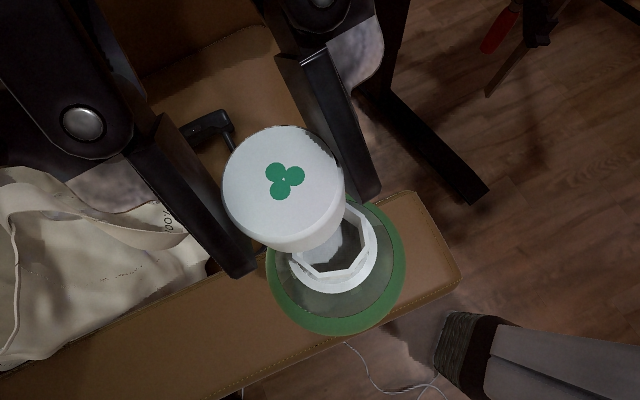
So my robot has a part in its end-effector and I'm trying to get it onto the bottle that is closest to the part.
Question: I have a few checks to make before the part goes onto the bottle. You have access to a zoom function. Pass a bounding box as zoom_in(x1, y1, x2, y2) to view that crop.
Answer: zoom_in(200, 150, 420, 370)
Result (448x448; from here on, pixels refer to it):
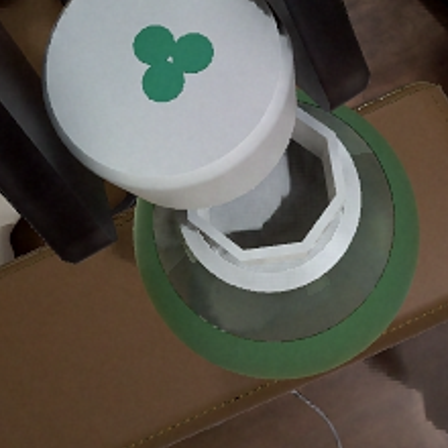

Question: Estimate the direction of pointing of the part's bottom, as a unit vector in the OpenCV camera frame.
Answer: [0.10, 0.28, 0.95]

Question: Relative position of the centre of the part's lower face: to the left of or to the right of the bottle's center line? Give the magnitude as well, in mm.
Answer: left, 10 mm

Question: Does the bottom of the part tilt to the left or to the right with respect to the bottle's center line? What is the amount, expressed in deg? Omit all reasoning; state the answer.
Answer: right, 1 deg

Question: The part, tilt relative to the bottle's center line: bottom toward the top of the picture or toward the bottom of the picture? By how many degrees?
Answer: up, 1 deg

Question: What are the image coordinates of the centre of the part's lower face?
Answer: (192, 104)

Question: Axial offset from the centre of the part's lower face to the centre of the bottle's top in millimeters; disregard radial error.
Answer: Can't tell exactly when looking along the axis: roughly 1 to 12 mm. A side view would settle it.

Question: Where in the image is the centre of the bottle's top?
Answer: (263, 175)

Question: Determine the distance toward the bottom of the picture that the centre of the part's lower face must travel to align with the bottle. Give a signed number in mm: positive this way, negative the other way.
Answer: 10

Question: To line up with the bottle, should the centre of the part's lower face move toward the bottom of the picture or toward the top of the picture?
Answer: down

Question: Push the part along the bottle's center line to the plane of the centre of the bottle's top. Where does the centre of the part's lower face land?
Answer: (197, 113)

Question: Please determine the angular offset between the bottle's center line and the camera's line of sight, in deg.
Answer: 11 deg
